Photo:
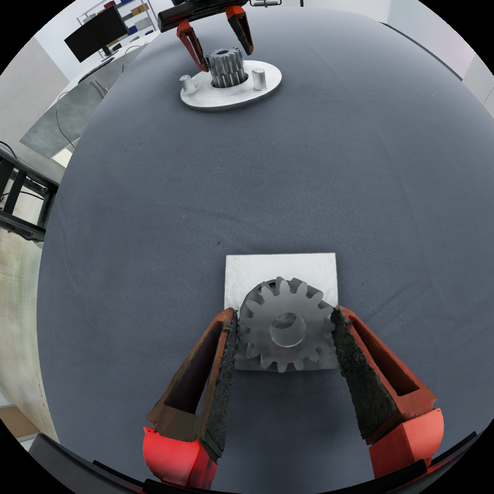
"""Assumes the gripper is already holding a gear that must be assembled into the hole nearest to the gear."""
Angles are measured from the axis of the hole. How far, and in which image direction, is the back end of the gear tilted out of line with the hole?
4° to the right
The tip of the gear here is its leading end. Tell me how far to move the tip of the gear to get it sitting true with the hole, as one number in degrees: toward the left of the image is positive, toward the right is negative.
-4°
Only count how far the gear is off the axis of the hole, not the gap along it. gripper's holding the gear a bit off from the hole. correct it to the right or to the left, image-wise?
to the left
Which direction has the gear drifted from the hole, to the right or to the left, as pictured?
It has drifted to the right.
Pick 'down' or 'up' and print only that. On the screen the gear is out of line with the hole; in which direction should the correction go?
down
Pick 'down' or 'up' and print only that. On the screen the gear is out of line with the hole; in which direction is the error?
up
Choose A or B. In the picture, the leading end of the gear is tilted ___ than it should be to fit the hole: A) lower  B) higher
B
